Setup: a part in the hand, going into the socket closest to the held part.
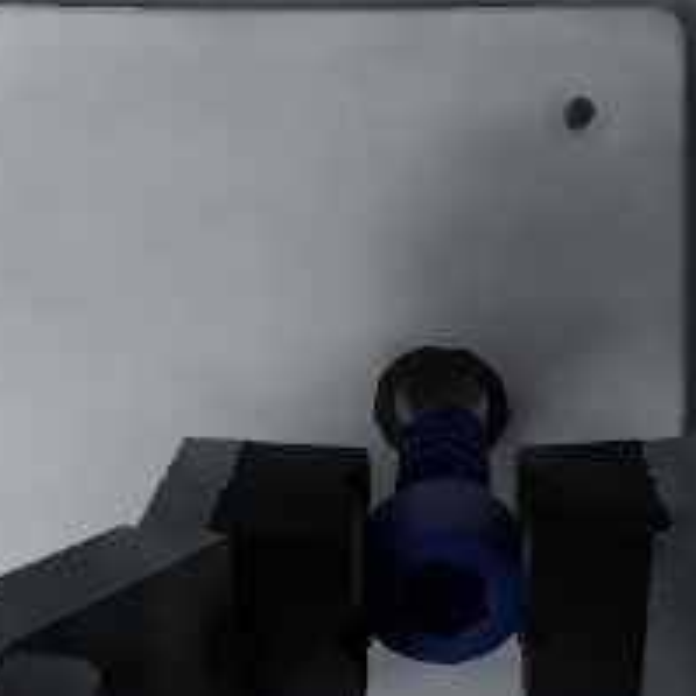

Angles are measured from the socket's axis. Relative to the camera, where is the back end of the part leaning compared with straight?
Away from the camera
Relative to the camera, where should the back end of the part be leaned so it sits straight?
Toward the camera
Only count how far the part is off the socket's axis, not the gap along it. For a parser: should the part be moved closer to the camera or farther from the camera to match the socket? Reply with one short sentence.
It should be moved closer to the camera.
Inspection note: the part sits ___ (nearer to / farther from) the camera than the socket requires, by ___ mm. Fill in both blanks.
Farther from, 2.4 mm
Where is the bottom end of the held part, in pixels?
[444, 438]
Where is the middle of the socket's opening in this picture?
[440, 408]
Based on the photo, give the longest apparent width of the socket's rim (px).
92 px
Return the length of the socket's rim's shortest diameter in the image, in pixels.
84 px
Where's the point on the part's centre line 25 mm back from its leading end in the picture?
[442, 576]
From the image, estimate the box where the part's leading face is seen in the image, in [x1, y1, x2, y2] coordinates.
[400, 400, 487, 475]
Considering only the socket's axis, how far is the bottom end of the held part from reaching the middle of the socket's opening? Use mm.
2.3 mm
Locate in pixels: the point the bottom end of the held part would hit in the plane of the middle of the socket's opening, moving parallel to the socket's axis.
[444, 430]
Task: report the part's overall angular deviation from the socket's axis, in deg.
7 deg
